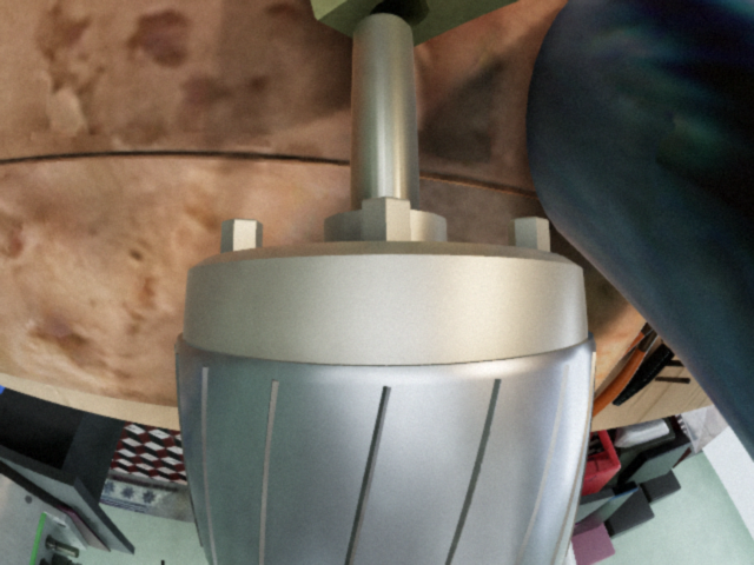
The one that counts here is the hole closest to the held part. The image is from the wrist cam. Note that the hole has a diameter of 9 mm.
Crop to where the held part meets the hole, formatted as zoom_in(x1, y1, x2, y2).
zoom_in(240, 0, 530, 290)
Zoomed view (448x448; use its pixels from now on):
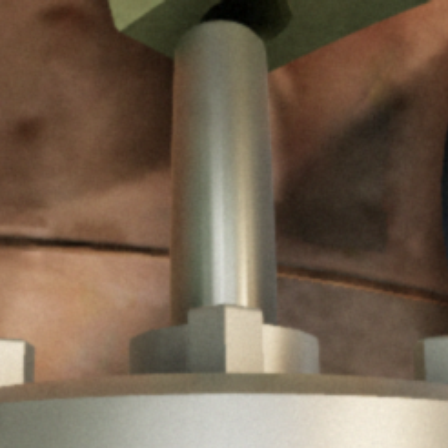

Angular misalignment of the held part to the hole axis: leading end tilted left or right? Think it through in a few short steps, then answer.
Leading end at (220, 44)
30 mm back along its center line: (223, 372)
If it were straight, that would be at (320, 363)
The difference has a component of 90.1 px left
At about 13.25 px/mm, that's 90.1 / 13.25 = 6.8 mm
Its tail end leans asin(6.8 / 30) = 13° that way, so its leading end points right
Final answer: right

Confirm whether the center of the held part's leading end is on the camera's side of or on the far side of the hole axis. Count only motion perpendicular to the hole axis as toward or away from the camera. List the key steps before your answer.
Leading end at (220, 44), hole at (245, 22)
Gap along the axis ≈ 2.6 mm
Pushed straight in, it lands at (212, 24)
Its miss has a component of 8.2 px towards the camera
Scale that way ≈ 6.17 px/mm
Offset = 8.2 / 6.17 = 1.3 mm
Final answer: camera's side

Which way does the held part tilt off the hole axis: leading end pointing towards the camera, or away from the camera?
away
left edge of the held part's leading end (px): (177, 52)
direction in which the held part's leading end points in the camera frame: [0.00, -1.00, 0.04]
